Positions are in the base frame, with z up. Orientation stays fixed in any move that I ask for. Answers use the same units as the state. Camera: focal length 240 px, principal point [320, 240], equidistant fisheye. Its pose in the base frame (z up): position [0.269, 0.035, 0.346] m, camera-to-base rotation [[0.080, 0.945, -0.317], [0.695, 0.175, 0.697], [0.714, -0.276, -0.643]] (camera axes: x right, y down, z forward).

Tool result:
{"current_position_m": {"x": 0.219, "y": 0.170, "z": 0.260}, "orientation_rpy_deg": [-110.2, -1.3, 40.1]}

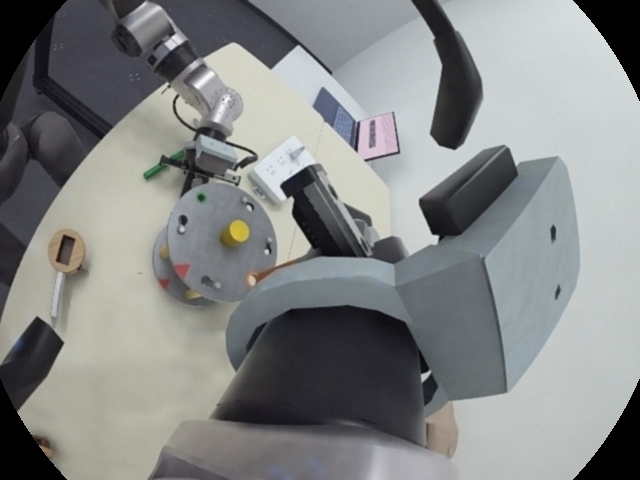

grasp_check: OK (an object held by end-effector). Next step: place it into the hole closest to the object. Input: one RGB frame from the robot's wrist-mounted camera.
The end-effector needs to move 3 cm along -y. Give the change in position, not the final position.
{"x": 0.000, "y": -0.030, "z": 0.000}
